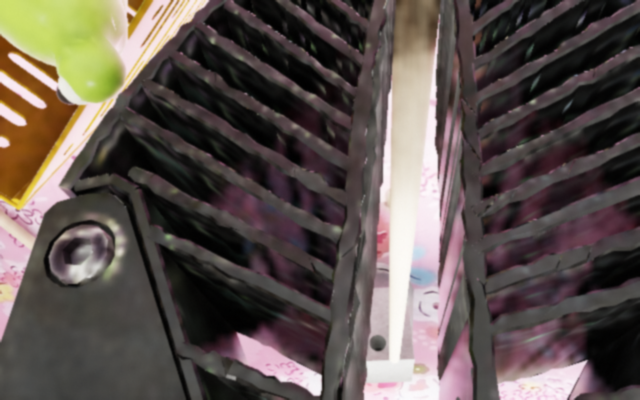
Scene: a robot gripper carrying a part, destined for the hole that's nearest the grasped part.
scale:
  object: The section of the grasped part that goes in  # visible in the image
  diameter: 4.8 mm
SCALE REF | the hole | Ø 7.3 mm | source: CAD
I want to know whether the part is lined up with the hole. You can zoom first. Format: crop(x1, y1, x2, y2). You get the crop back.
crop(350, 290, 450, 390)
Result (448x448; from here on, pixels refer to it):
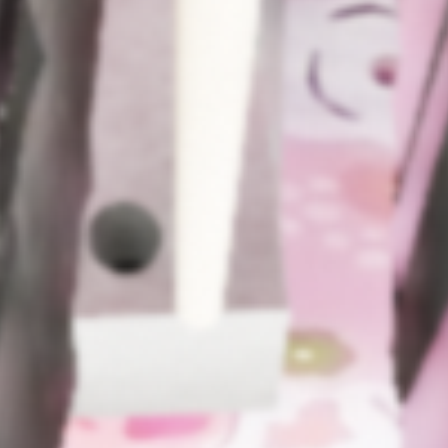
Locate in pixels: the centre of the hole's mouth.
(124, 237)
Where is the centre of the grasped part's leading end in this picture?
(198, 308)
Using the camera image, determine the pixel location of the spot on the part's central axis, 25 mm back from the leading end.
(202, 233)
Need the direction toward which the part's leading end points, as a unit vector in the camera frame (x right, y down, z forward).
[0.10, 0.52, 0.85]
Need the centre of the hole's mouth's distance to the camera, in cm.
25.2 cm
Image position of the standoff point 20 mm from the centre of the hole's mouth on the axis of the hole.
(120, 174)
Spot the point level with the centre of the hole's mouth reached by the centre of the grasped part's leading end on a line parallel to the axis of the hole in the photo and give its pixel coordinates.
(197, 317)
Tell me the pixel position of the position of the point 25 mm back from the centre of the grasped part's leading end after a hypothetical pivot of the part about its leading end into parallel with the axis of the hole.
(199, 232)
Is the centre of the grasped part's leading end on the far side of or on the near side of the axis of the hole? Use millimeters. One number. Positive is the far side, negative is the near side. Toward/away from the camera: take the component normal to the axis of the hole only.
-7.9
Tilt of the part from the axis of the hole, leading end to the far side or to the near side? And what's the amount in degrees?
0.1° to the far side
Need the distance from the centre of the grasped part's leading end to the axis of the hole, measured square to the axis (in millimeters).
10.6
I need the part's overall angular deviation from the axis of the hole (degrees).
0.7
